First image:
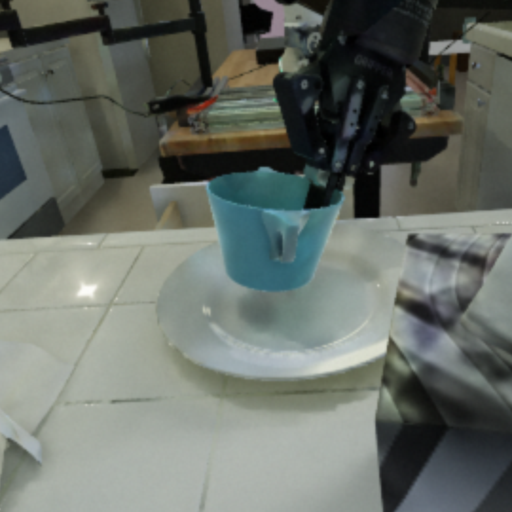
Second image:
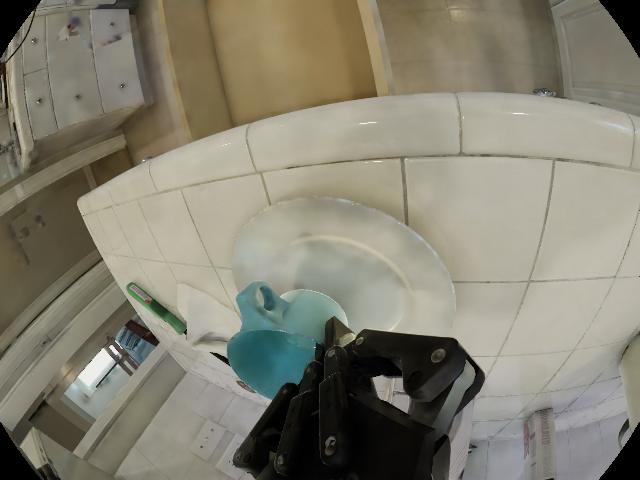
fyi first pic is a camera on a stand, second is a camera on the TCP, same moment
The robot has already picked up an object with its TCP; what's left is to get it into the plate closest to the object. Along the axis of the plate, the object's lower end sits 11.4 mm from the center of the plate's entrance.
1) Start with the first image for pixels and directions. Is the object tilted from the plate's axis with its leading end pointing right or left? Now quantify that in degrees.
Left, 9 degrees
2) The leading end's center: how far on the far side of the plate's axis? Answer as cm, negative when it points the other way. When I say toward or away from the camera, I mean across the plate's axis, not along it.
-0.2
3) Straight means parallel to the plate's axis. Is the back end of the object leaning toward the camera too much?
No
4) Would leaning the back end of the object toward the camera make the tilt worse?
No
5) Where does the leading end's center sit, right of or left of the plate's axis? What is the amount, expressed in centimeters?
Left, 1.8 cm
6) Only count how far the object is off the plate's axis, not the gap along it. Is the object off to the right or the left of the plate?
It's off to the left.
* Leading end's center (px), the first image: (269, 272)
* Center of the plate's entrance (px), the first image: (293, 281)
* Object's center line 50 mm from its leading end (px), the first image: (273, 210)
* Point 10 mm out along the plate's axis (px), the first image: (292, 270)
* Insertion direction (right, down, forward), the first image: [0.07, 0.86, 0.51]
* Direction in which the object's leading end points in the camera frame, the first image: [-0.09, 0.91, 0.41]
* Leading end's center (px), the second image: (310, 318)
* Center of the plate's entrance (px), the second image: (331, 309)
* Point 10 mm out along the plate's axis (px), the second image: (327, 317)
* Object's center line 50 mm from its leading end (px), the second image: (293, 360)
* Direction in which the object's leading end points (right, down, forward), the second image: [0.21, -0.40, 0.89]
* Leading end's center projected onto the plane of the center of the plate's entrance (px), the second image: (314, 309)
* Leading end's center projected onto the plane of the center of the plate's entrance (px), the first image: (271, 285)
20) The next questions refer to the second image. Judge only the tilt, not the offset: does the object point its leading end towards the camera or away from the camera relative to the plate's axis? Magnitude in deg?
Away, 10 degrees
